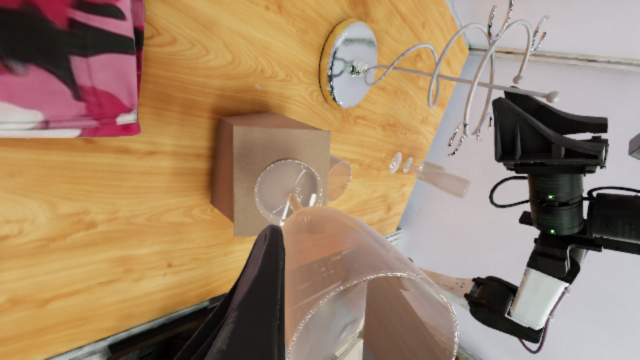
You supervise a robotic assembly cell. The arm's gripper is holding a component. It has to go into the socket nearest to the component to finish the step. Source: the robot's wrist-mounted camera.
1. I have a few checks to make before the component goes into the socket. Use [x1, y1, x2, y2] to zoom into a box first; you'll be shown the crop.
[150, 0, 510, 360]
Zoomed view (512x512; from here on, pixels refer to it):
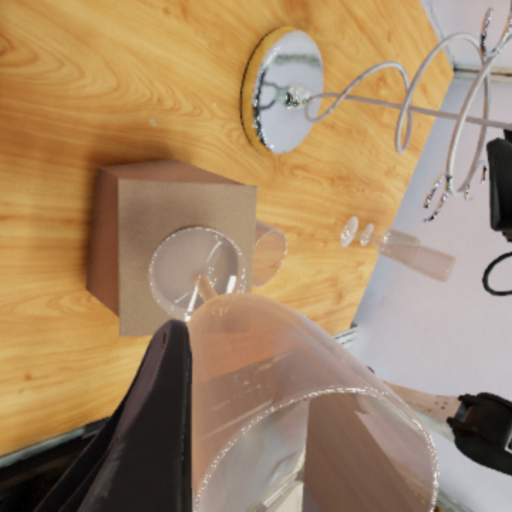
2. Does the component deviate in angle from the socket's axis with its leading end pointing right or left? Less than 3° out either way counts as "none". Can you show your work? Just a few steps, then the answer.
Leading end at (198, 275)
50 mm back along its center line: (208, 293)
If it were straight, that would be at (208, 294)
The difference has a component of 0.4 px right
At about 1.67 px/mm, that's 0.4 / 1.67 = 0.2 mm
Its rear end leans asin(0.2 / 50) = 0° that way
Answer: none
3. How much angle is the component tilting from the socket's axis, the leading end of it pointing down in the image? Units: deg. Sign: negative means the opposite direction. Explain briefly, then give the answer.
Leading end at (198, 275)
50 mm back along its center line: (208, 293)
If it were straight, that would be at (208, 294)
The difference has a component of 1.1 px up in the image
At about 1.62 px/mm, that's 1.1 / 1.62 = 0.7 mm
Its rear end leans asin(0.7 / 50) = 1° that way, so its leading end points down in the image
Answer: +1
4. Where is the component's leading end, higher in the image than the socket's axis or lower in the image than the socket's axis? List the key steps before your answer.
Leading end at (198, 275), socket at (196, 268)
Gap along the axis ≈ 40.3 mm
Pushed straight in, it lands at (193, 263)
Its miss has a component of 4.5 px up in the image
Scale that way ≈ 1.19 px/mm
Offset = 4.5 / 1.19 = 3.8 mm
Answer: Higher
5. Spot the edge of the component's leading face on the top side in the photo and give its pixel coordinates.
(197, 226)
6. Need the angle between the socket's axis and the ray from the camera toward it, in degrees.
14°
